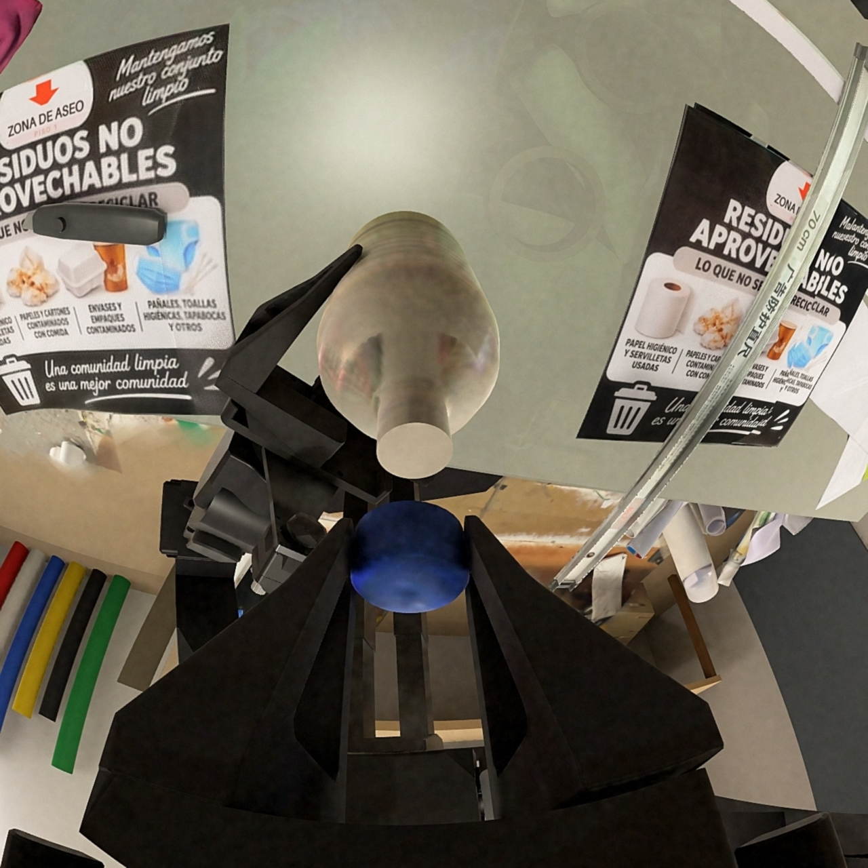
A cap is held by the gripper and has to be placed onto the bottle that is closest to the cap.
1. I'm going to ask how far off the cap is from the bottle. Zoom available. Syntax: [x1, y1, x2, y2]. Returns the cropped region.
[270, 330, 570, 630]
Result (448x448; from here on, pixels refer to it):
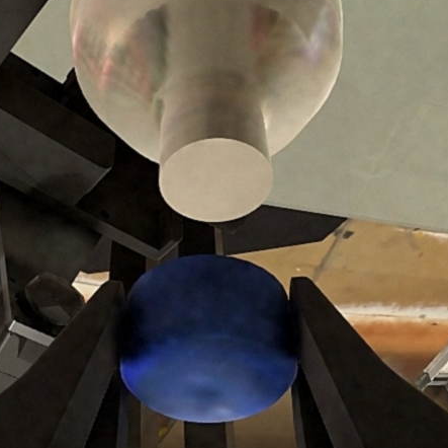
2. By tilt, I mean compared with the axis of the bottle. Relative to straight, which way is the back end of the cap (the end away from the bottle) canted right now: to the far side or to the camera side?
Camera side
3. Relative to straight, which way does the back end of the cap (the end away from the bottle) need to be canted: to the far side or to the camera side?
Far side
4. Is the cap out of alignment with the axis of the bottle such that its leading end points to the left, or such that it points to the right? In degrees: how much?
Right, 1°
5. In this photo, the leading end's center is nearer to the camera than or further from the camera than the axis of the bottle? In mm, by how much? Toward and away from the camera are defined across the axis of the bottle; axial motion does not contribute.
Nearer, 1 mm
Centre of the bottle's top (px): (216, 182)
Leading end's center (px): (207, 311)
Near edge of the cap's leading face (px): (203, 253)
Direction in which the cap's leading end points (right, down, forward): [-0.05, -0.59, 0.81]
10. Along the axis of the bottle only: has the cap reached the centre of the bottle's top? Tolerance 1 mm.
No
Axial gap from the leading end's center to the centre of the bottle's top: 33 mm
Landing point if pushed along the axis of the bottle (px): (201, 180)
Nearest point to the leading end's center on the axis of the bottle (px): (225, 313)
